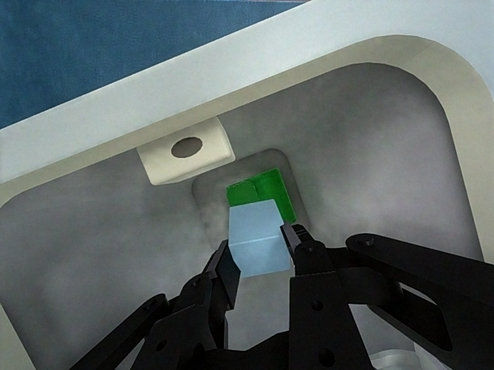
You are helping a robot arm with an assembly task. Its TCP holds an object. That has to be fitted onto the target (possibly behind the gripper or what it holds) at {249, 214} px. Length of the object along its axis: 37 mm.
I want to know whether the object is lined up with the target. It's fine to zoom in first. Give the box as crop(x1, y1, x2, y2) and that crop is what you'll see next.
crop(200, 160, 330, 290)
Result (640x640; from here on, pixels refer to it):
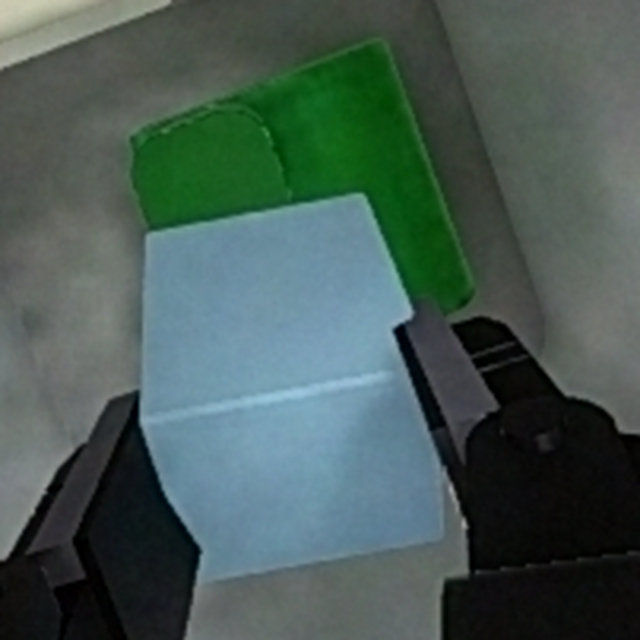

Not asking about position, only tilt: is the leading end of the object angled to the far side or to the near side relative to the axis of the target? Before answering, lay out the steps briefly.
If it were straight, the object would be seen about 18° from end-on
It's seen about 42° from end-on
Its back end leans 42 - 18 = 24° to the far side, so its leading end points to the near side
So: Near side

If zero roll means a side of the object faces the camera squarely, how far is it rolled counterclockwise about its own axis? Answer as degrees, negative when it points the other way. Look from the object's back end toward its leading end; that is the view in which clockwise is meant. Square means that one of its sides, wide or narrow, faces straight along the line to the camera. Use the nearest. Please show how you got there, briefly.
Across its leading end, its midline runs from (166, 310) to (372, 272)
Square to the camera, that would run from (166, 310) to (372, 273)
So it's rolled about 0°
So: 0

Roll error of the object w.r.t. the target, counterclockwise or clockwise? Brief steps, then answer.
Across its leading end, its midline runs from (166, 310) to (372, 272)
Matched to the target, that would run from (172, 324) to (369, 258)
So it's rolled about 10° clockwise
So: Clockwise

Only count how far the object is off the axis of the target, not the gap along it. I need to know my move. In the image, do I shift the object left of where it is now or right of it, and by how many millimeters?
Left of it, 4.8 mm

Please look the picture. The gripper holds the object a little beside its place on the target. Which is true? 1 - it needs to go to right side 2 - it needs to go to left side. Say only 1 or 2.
2

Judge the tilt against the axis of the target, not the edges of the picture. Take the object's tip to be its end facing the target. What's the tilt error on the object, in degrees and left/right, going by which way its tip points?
4° left

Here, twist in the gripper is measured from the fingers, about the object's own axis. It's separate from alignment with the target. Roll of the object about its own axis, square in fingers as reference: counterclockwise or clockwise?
Clockwise
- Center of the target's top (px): (241, 267)
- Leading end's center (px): (269, 291)
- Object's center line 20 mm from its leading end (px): (286, 383)
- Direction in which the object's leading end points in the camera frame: [-0.08, -0.49, 0.87]
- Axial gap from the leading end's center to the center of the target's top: 17.1 mm
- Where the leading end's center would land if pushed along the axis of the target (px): (266, 264)
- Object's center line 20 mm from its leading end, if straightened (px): (274, 334)
